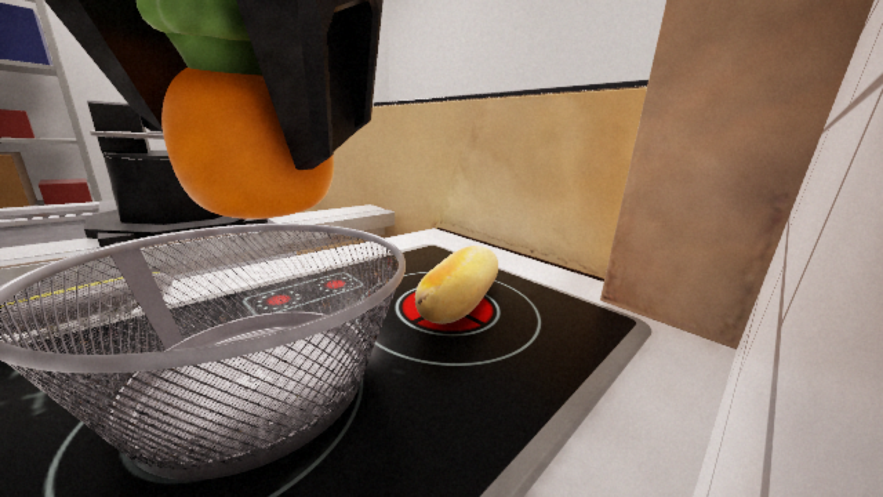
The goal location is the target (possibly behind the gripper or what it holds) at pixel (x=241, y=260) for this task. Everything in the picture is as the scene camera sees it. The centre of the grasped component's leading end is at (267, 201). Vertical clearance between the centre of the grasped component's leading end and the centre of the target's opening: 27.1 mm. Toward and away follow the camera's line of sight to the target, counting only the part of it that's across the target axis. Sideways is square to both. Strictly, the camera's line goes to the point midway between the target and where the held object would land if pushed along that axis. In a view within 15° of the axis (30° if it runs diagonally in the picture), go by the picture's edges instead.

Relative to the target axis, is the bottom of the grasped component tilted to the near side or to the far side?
far side
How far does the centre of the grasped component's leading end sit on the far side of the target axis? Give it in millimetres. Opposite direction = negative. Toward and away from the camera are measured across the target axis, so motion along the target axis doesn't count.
-27
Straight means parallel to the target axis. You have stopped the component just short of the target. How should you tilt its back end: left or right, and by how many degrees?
Right, 3°
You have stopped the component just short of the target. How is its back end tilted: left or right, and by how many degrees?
Left, 3°
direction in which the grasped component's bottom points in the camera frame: [-0.09, 0.87, 0.48]
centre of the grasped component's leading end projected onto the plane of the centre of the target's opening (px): (278, 282)
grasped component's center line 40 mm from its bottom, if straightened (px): (248, 51)
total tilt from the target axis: 11°
